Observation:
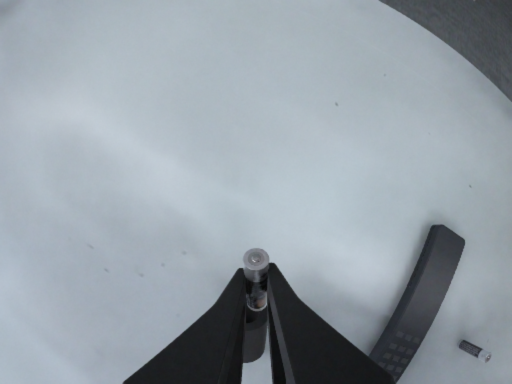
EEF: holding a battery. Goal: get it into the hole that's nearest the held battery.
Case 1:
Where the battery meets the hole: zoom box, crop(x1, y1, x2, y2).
crop(180, 240, 280, 340)
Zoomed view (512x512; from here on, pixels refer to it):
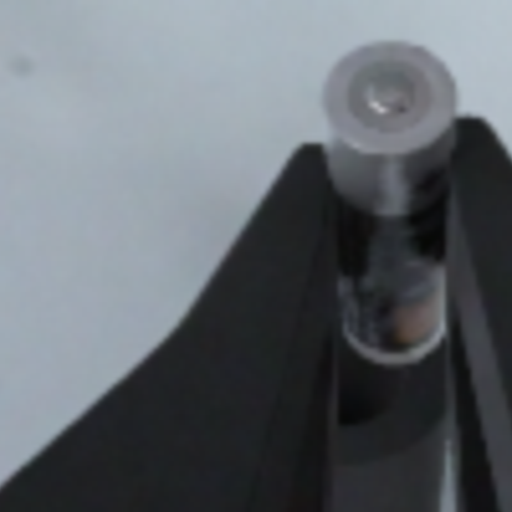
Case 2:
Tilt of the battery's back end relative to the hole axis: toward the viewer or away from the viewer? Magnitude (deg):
17 degrees toward
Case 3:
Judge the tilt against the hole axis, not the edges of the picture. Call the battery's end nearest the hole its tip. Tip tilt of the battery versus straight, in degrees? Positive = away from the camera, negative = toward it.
+17°
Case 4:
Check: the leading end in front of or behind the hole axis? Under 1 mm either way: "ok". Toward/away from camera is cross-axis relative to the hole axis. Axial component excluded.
ok
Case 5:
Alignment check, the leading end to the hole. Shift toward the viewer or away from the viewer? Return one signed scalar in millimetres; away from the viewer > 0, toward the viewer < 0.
-0.3
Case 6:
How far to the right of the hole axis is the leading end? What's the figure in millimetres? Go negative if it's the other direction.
5.8
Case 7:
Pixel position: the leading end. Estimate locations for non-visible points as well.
[394, 321]
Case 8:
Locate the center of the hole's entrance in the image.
[335, 369]
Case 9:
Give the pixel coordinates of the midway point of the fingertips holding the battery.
[391, 182]
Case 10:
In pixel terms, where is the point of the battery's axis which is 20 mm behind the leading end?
[392, 234]
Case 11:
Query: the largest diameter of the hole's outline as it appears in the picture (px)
142
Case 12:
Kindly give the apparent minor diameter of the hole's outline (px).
109
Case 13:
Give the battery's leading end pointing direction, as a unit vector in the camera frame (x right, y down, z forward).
[0.01, 0.73, 0.68]
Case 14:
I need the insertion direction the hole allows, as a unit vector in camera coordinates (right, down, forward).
[-0.04, 0.90, 0.44]
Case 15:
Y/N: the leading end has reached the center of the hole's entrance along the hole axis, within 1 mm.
No
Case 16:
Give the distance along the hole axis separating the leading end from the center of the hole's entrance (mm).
8.3
